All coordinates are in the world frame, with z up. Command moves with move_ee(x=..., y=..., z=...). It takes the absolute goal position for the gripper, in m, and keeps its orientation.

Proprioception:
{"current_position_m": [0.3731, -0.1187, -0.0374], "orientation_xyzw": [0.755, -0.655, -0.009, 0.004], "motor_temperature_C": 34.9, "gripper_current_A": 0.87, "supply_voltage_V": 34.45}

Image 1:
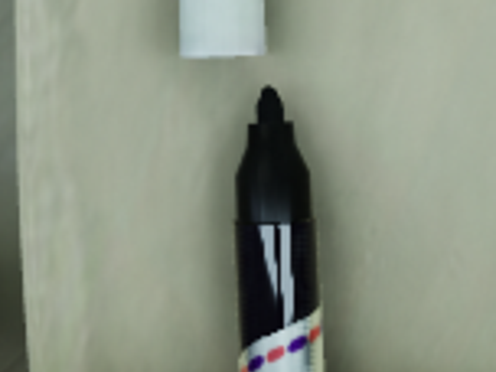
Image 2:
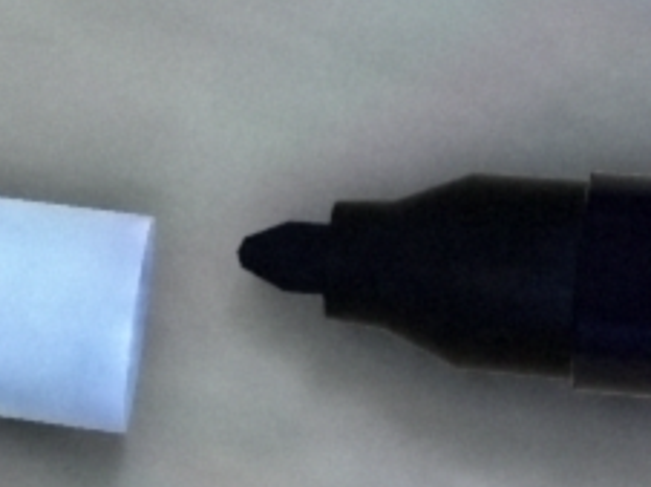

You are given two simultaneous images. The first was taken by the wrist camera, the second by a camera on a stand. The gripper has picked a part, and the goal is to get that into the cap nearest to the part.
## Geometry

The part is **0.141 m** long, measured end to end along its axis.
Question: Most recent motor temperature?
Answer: 34.9 C

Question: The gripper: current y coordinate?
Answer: -0.1187
